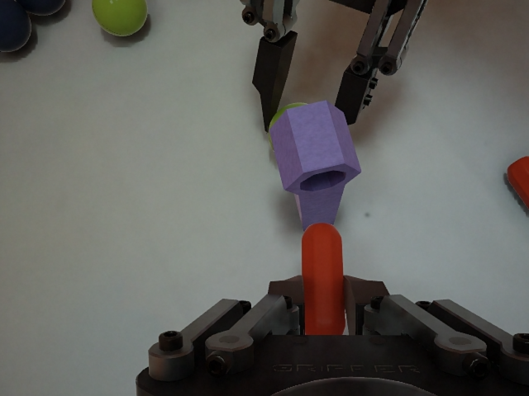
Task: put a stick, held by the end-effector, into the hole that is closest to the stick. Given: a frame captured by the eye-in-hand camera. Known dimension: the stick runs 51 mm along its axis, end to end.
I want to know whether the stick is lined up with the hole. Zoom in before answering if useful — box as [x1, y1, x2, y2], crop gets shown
[160, 100, 390, 330]
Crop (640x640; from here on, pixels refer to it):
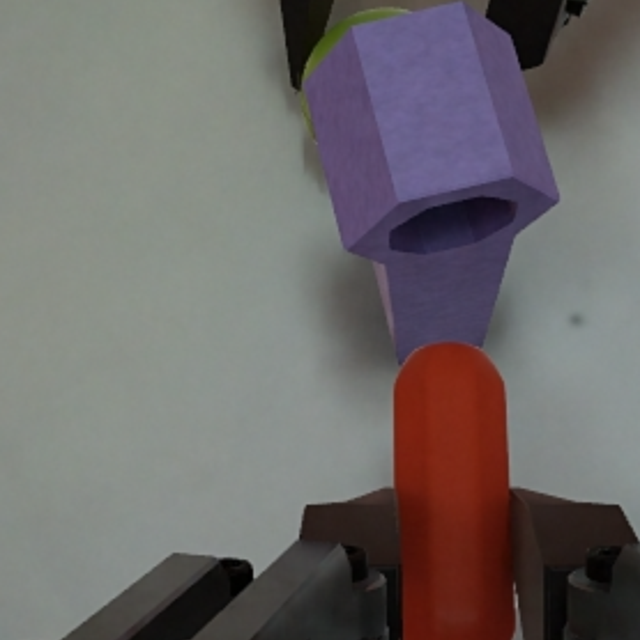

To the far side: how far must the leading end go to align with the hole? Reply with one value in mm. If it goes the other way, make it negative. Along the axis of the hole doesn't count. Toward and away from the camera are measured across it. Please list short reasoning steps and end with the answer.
Leading end at (447, 356), hole at (452, 226)
Gap along the axis ≈ 16.7 mm
Pushed straight in, it lands at (422, 262)
Its miss has a component of 26.6 px to the far side
Scale that way ≈ 2.08 px/mm
Offset = 26.6 / 2.08 = 12.8 mm
Final answer: -12.8

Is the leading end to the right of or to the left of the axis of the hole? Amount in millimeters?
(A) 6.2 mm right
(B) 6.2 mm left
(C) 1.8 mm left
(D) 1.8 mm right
B

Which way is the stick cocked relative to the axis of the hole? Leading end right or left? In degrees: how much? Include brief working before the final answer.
Leading end at (447, 356)
30 mm back along its center line: (452, 536)
If it were straight, that would be at (496, 536)
The difference has a component of 41.5 px left
At about 6.53 px/mm, that's 41.5 / 6.53 = 6.4 mm
Its tail end leans asin(6.4 / 30) = 12° that way, so its leading end points right
Final answer: right, 12°

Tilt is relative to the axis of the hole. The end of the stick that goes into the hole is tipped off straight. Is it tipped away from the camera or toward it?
away
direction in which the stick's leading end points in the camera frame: [0.02, -0.90, 0.44]
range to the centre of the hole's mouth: 23.4 cm
